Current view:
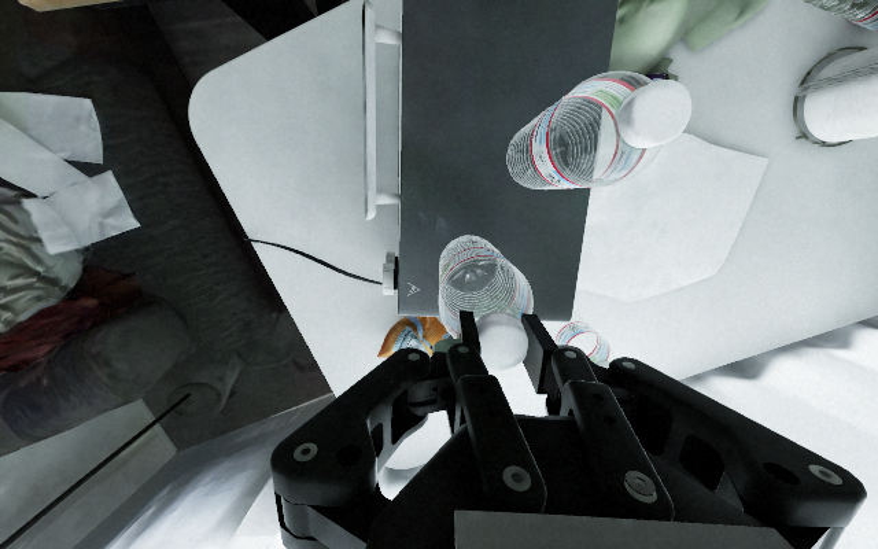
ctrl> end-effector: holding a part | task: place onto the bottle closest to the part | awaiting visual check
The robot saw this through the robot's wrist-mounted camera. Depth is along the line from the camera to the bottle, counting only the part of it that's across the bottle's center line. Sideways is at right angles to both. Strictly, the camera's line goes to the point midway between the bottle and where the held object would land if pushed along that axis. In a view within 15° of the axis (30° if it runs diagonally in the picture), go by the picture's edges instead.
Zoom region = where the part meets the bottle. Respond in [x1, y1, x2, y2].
[420, 240, 560, 380]
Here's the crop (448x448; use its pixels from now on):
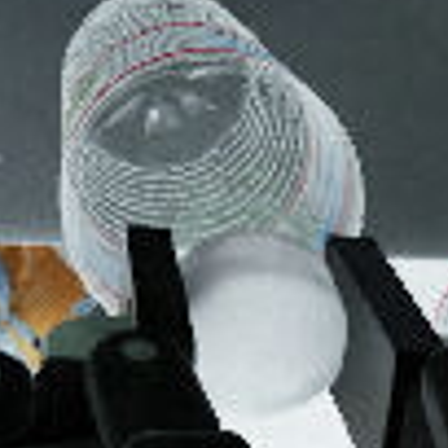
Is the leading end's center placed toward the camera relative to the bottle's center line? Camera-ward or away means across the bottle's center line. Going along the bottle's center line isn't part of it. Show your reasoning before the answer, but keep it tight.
Leading end at [247, 305], bottle at [237, 272]
Gap along the axis ≈ 20.4 mm
Pushed straight on, it lands at [228, 255]
Its miss has a component of 18.8 px toward the camera
Scale that way ≈ 5.36 px/mm
Offset = 18.8 / 5.36 = 3.5 mm
Answer: Yes
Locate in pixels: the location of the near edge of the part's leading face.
[219, 234]
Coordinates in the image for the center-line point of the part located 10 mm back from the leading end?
[258, 344]
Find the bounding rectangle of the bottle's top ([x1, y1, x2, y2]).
[157, 195, 318, 346]
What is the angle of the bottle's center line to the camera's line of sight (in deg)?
24 degrees
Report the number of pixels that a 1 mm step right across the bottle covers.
5.8
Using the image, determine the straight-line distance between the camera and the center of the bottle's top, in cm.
18.6 cm
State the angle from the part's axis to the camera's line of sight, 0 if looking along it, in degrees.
35 degrees
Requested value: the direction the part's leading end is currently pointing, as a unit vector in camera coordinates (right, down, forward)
[0.01, -0.40, 0.92]
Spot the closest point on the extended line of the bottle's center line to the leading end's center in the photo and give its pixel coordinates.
[257, 323]
